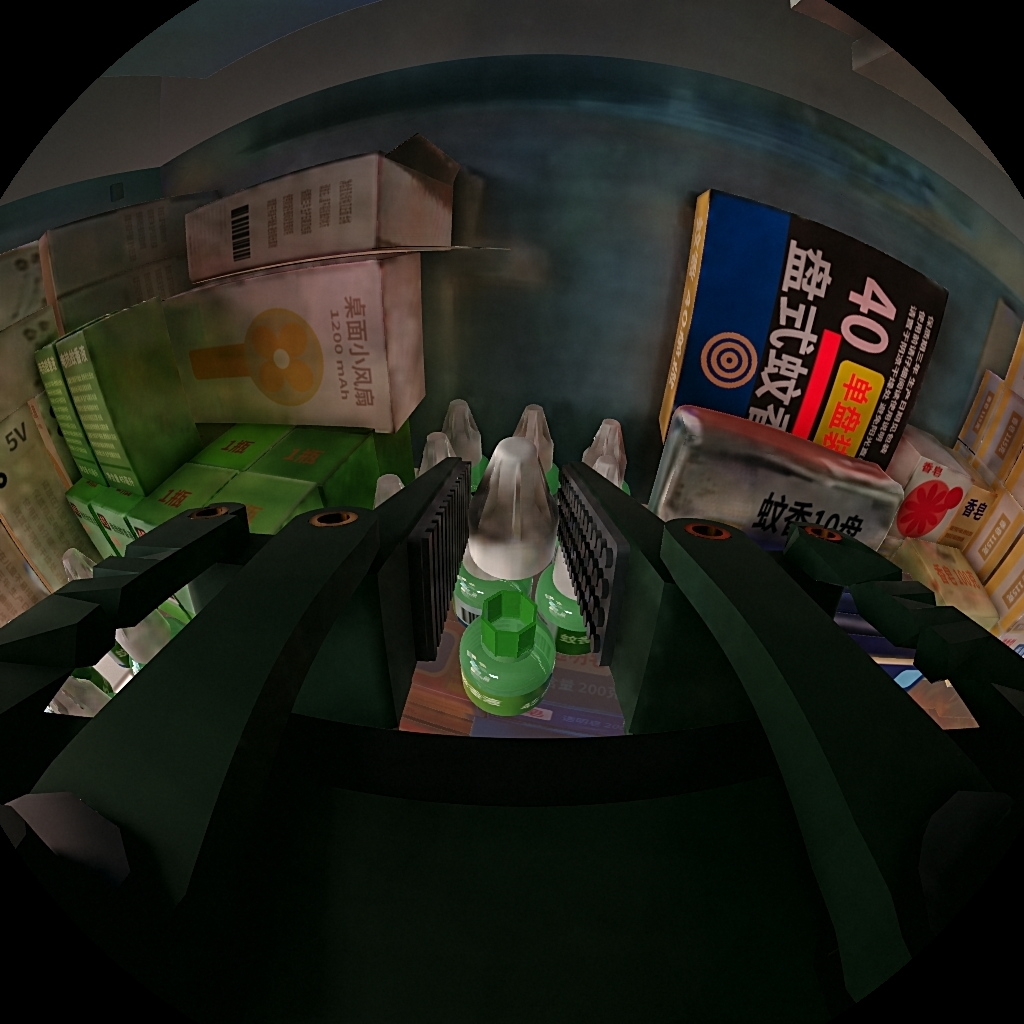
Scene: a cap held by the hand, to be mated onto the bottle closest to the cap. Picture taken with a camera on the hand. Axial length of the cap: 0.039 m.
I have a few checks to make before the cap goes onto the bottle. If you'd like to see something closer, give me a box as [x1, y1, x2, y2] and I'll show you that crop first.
[370, 400, 710, 740]
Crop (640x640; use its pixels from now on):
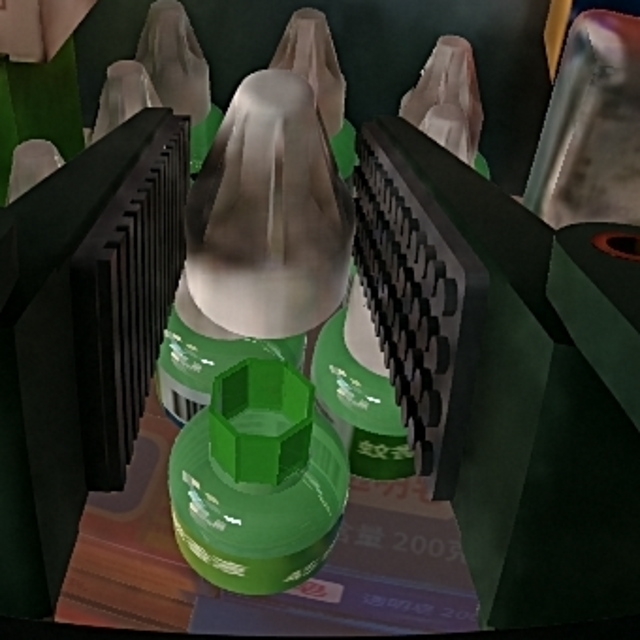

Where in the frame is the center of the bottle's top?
(262, 398)

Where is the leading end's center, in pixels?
(267, 271)

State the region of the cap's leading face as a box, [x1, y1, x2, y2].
[186, 210, 347, 339]

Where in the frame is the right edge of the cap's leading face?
(348, 274)

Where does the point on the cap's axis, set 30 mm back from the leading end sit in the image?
(274, 138)

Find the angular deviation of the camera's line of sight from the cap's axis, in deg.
37.2°

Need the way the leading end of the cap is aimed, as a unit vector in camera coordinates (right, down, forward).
[-0.03, 0.66, 0.75]

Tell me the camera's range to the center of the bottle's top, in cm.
15.3 cm

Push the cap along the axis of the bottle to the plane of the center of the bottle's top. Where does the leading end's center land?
(261, 390)

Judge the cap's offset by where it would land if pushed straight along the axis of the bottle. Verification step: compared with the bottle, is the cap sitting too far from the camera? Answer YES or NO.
YES

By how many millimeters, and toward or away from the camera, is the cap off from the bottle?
2.2 mm away from the camera.

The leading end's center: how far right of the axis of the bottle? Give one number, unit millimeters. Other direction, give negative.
-0.3

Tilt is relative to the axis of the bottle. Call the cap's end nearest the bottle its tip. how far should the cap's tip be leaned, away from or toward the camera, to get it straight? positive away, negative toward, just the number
-8.9°

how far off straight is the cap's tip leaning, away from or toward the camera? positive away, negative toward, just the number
+8.9°
